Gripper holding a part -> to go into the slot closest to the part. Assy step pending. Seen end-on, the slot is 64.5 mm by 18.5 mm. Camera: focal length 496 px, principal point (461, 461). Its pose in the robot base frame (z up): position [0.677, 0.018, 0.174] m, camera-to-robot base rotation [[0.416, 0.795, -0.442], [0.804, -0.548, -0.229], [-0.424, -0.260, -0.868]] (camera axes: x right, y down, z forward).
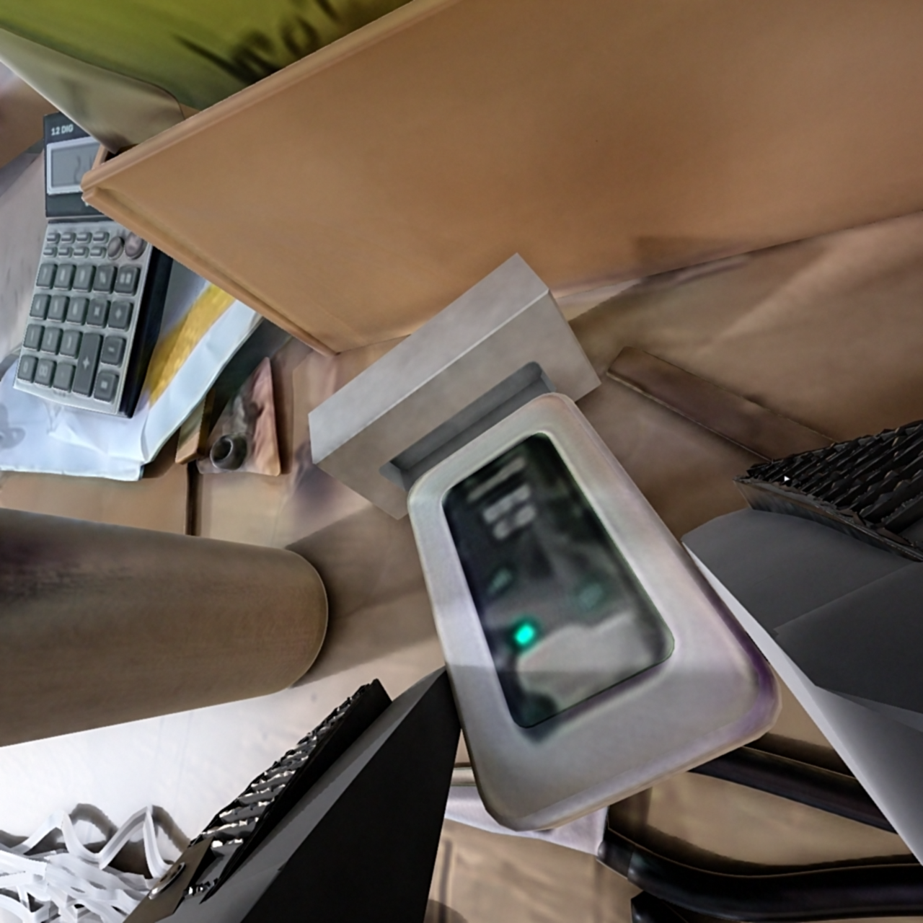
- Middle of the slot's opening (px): (466, 431)
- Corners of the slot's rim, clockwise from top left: (375, 470), (535, 357), (559, 392), (408, 494)
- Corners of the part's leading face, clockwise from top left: (411, 479), (542, 388), (561, 414), (436, 498)
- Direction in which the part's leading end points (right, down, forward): [-0.26, -0.67, 0.69]
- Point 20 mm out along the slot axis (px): (484, 473)
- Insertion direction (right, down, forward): [-0.27, -0.68, 0.69]
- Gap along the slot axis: 10 mm
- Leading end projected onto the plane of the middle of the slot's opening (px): (477, 427)
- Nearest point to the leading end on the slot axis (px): (475, 451)
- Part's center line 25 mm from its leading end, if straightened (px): (512, 503)
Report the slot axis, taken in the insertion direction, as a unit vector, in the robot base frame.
[-0.95, 0.00, -0.31]
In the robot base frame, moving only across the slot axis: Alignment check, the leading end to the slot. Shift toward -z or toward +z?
+z
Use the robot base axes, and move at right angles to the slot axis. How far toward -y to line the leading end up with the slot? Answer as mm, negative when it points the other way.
4
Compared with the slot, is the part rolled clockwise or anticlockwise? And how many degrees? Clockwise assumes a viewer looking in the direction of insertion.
0°
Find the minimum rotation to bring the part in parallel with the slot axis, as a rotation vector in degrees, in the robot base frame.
[0, 1, 0]
